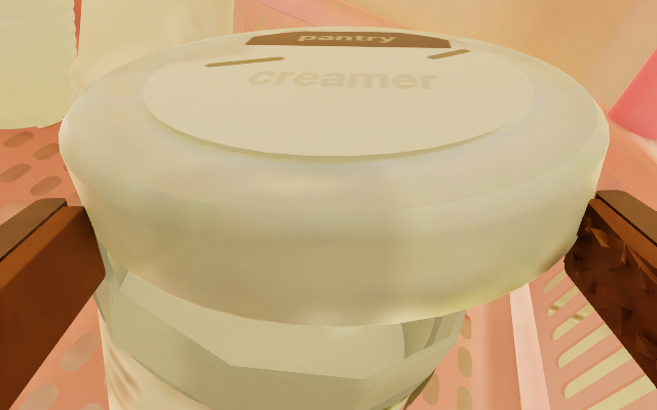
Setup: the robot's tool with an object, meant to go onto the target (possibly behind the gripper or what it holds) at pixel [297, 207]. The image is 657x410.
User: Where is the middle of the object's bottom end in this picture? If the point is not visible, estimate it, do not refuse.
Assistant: [335, 159]
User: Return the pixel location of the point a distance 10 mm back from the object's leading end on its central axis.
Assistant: [334, 111]
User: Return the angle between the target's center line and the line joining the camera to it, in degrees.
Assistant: 51 deg
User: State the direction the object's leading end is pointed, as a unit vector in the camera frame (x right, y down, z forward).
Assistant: [0.01, 0.84, 0.55]
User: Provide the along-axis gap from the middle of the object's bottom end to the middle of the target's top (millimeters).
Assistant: 14 mm
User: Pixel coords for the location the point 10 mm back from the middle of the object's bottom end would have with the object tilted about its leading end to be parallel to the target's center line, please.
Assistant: [351, 115]
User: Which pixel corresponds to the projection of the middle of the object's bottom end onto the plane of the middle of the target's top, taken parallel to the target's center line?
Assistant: [316, 210]
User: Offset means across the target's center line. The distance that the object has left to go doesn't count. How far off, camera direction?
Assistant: 1 mm too far from the camera.
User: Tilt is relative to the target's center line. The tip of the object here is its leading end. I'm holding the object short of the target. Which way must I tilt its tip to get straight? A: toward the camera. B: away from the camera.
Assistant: B
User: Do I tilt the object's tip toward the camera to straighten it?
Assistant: No.
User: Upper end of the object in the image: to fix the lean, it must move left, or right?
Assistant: right
